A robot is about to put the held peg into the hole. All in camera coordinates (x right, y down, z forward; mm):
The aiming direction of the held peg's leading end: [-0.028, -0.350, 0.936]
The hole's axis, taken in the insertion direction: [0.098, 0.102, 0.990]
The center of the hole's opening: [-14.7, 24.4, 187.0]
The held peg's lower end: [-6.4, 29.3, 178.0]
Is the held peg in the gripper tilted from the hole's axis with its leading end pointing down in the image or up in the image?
Up

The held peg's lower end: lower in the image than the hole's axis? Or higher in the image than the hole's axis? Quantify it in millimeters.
Lower, 5.7 mm

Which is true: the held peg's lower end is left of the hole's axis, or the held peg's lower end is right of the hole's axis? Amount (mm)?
Right, 9.0 mm

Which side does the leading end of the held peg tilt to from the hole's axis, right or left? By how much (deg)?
Left, 6.6 deg
